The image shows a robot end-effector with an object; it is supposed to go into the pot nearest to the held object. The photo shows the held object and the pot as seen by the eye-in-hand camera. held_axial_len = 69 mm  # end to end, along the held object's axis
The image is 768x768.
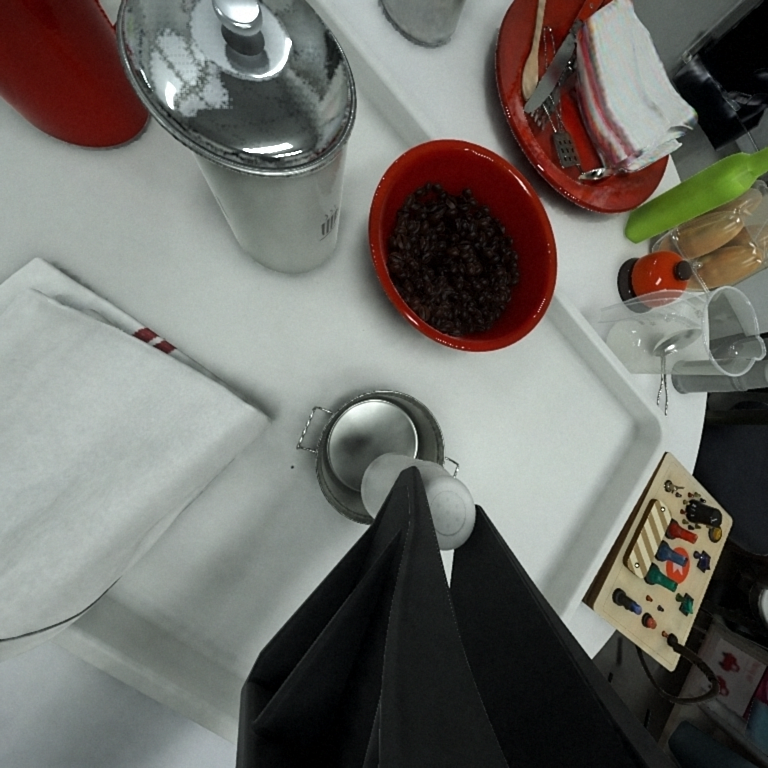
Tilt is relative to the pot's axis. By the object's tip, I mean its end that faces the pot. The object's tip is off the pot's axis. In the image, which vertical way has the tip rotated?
Down
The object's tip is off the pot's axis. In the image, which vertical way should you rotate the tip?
Up
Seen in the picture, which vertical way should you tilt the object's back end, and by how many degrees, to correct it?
Down, 12.2°
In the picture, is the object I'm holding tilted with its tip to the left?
Yes
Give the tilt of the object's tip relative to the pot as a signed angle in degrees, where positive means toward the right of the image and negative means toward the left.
-2.4°
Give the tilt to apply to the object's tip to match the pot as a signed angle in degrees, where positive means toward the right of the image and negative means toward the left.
+2.4°
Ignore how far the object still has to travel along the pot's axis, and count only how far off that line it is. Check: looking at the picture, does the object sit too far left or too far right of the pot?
Too far right
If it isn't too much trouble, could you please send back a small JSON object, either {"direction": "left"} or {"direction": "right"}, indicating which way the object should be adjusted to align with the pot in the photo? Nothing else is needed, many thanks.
{"direction": "left"}
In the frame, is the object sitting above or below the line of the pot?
Below
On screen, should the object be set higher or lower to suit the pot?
higher
